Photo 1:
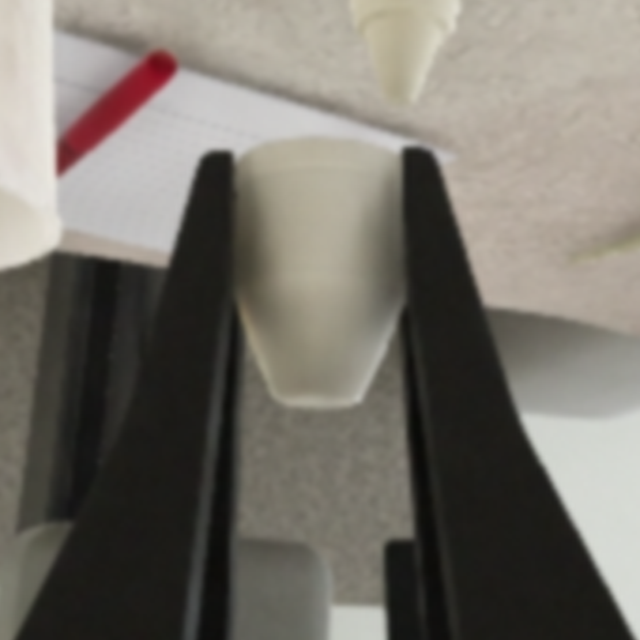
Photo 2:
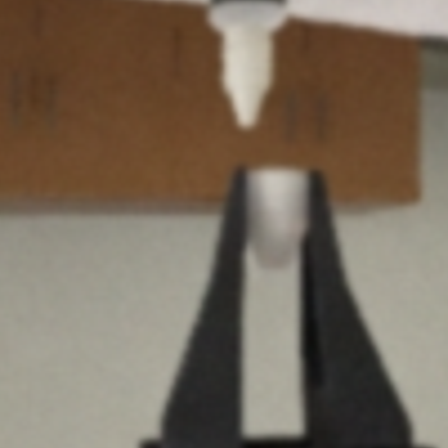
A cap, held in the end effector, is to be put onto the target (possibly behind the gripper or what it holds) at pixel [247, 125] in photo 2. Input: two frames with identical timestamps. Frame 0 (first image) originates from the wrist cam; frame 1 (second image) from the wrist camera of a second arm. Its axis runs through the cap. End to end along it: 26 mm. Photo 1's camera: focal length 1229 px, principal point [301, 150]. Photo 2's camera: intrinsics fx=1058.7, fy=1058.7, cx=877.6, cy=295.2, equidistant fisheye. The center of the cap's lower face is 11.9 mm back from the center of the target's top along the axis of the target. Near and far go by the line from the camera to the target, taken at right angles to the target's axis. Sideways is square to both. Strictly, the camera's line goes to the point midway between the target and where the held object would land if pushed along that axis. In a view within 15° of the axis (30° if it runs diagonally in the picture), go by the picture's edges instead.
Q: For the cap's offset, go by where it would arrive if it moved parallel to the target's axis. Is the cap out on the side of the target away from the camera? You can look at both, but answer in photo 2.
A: Yes

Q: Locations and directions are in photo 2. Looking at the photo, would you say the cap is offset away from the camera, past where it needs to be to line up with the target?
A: Yes

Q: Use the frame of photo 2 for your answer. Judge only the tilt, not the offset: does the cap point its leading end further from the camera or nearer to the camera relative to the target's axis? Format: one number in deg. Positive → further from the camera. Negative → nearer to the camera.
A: 1

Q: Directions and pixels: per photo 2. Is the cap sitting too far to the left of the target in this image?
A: No

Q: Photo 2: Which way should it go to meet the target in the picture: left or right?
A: Left
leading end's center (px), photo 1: [322, 167]
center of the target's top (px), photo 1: [399, 101]
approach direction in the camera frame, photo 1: [0.05, -0.93, 0.36]
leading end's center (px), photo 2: [274, 174]
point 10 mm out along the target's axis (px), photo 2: [247, 163]
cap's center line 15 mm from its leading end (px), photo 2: [274, 228]
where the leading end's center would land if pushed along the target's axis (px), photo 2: [274, 131]
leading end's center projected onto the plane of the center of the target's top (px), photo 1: [326, 69]
